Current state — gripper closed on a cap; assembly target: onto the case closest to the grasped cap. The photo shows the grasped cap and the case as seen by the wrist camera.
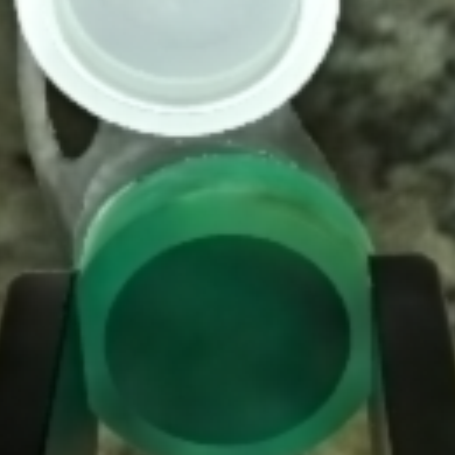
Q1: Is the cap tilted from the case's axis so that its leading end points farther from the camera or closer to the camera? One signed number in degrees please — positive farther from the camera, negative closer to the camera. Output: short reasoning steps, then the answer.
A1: Leading end at [228, 288]
10 mm back along its center line: [228, 349]
If it were straight, that would be at [226, 359]
The difference has a component of 9.5 px closer to the camera
At about 8.22 px/mm, that's 9.5 / 8.22 = 1.2 mm
Its tail end leans asin(1.2 / 10) = 7° that way, so its leading end points farther from the camera
Answer: 7

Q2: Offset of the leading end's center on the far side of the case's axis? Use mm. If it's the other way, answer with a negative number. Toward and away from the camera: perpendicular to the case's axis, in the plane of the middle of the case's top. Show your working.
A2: Leading end at [228, 288], case at [197, 262]
Gap along the axis ≈ 5.9 mm
Pushed straight on, it lands at [230, 251]
Its miss has a component of 12.7 px closer to the camera
Scale that way ≈ 7.53 px/mm
Offset = 12.7 / 7.53 = 1.7 mm
Answer: -1.7

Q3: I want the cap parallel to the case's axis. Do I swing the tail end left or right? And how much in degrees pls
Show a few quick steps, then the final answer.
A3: Leading end at [228, 288]
10 mm back along its center line: [228, 349]
If it were straight, that would be at [226, 359]
The difference has a component of 1.1 px right
At about 10.58 px/mm, that's 1.1 / 10.58 = 0.1 mm
Its tail end leans asin(0.1 / 10) = 1° that way, so its leading end points left
Answer: Left, 1°
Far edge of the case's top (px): [192, 359]
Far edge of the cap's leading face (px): [221, 414]
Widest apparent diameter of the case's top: 250 px
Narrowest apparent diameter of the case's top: 200 px
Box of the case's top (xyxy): [72, 158, 322, 359]
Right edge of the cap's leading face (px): [377, 292]
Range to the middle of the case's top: 13.0 cm
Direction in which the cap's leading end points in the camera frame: [-0.06, -0.28, 0.96]
